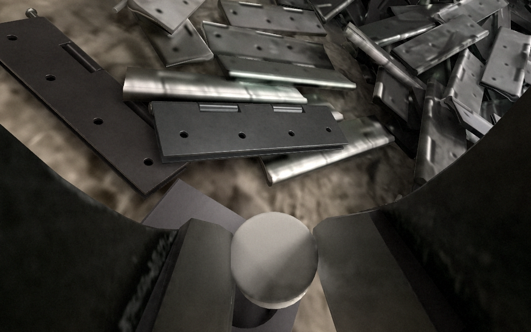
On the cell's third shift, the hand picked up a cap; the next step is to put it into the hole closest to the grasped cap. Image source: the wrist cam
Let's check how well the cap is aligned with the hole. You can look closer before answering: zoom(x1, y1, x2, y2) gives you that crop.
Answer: zoom(150, 152, 330, 332)
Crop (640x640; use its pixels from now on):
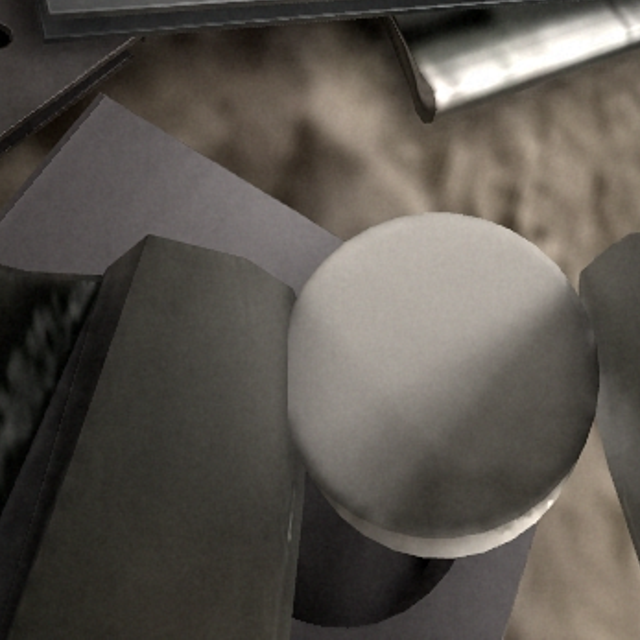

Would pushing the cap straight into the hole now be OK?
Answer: No. Swing the cap's back end 25 deg right and 2 deg up in the image, pivoting on its leading end. Move the cap 6.4 mm left and 3.5 mm down in the image. Then push it straight in.

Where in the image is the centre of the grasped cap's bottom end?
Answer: (440, 400)

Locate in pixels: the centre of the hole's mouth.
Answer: (343, 456)

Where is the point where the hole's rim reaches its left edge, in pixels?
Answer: (195, 442)

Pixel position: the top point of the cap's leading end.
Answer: (437, 263)

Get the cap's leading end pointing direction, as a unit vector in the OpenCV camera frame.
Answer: [0.04, 0.55, 0.83]

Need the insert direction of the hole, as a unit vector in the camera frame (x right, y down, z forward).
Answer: [-0.38, 0.54, 0.75]

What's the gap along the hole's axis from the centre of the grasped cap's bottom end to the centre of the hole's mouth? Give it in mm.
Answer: 12.4 mm

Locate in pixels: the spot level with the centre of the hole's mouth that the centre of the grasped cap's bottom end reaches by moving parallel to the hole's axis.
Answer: (396, 429)

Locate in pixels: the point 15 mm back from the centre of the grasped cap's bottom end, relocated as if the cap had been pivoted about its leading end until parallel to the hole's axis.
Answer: (503, 356)
